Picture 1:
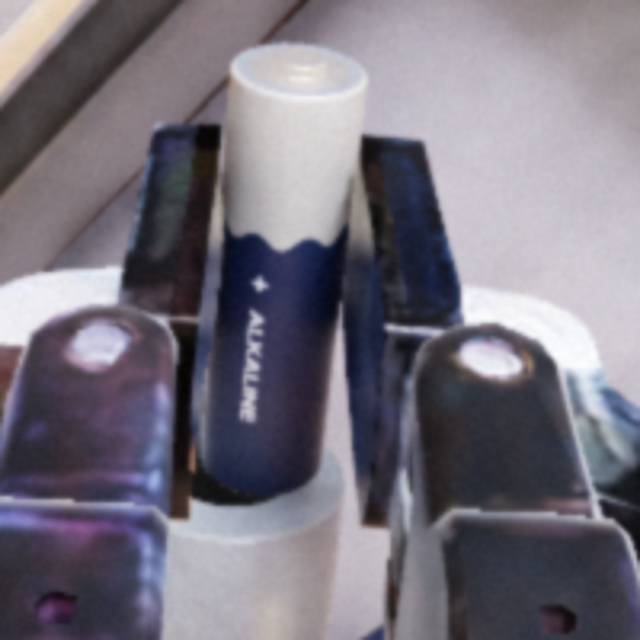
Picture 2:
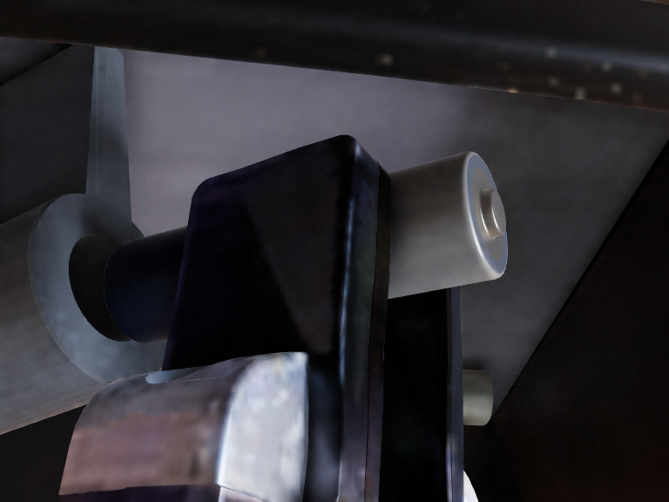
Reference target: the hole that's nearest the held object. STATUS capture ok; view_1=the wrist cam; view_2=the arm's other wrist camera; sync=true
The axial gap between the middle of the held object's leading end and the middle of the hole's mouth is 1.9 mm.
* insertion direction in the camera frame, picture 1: [-0.10, 0.97, 0.21]
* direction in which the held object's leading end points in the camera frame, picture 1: [-0.11, 0.92, 0.37]
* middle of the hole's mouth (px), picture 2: (110, 287)
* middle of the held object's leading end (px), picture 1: (261, 456)
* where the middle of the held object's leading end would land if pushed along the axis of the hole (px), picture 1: (260, 471)
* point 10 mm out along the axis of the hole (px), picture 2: (170, 262)
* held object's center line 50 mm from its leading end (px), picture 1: (299, 61)
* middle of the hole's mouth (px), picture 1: (229, 470)
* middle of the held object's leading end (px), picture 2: (139, 292)
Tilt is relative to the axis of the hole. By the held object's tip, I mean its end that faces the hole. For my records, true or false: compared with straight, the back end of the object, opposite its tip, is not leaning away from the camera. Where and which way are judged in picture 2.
True
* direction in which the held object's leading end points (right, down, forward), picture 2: [-0.88, 0.20, 0.44]
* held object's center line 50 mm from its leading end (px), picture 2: (495, 212)
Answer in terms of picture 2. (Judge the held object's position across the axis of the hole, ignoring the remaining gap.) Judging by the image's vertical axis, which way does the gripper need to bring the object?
Up
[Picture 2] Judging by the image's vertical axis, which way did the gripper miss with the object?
Down
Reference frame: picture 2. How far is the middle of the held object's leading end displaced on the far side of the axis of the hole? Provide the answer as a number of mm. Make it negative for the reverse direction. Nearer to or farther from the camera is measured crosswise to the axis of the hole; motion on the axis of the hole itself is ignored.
3
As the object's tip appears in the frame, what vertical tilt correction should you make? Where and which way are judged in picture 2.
Tip tilted down
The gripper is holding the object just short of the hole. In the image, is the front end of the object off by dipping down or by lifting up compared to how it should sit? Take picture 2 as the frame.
up
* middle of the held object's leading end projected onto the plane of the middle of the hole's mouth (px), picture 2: (128, 296)
